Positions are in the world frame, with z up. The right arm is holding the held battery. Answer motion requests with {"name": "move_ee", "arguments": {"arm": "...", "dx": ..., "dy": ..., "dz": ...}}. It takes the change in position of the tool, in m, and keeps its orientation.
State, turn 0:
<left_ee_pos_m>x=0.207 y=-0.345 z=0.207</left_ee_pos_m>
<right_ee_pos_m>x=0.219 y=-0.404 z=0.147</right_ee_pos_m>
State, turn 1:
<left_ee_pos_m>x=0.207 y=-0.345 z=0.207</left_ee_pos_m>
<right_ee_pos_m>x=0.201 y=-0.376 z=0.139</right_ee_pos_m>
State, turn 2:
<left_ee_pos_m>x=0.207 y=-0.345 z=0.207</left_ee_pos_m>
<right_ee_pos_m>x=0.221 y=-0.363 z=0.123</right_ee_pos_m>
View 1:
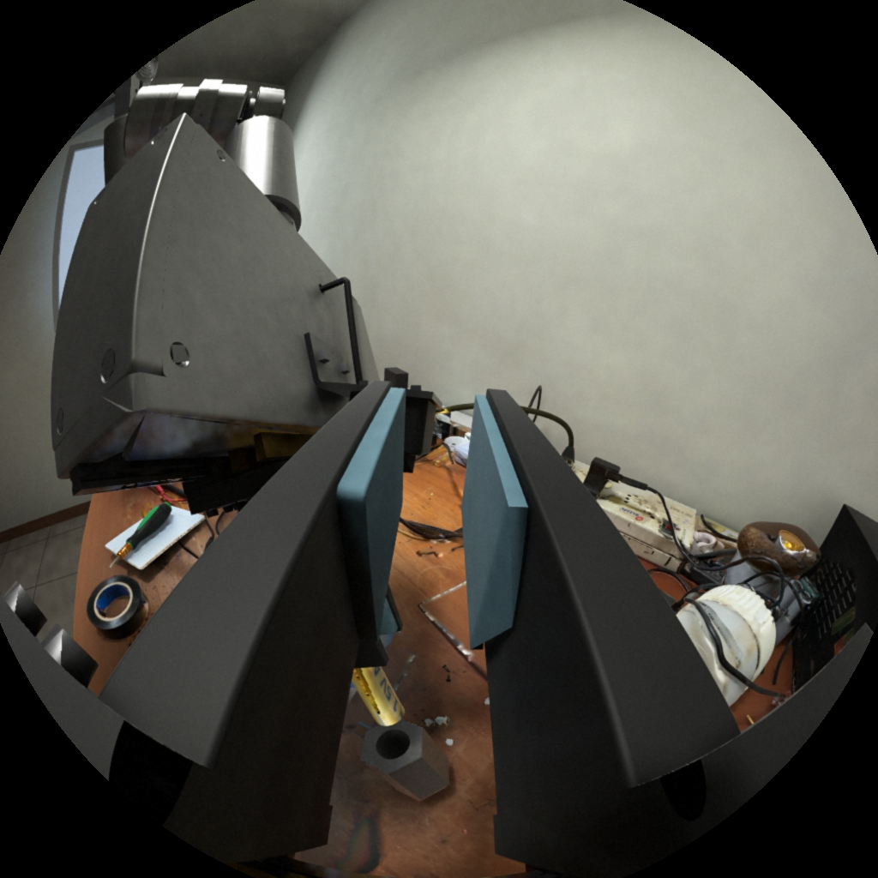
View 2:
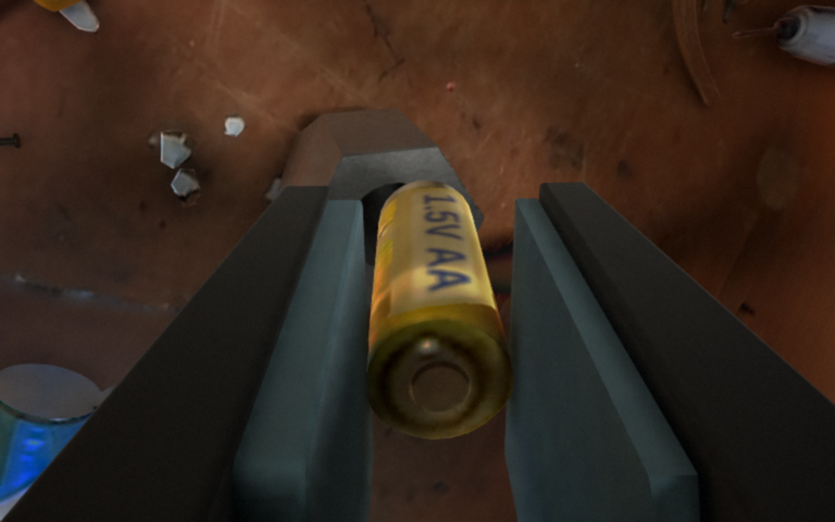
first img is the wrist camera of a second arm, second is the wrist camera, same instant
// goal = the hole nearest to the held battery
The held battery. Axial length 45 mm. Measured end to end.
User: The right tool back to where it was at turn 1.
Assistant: {"name": "move_ee", "arguments": {"arm": "right", "dx": -0.020, "dy": -0.013, "dz": 0.016}}
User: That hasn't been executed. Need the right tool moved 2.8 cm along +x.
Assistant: {"name": "move_ee", "arguments": {"arm": "right", "dx": 0.028, "dy": 0.000, "dz": 0.000}}
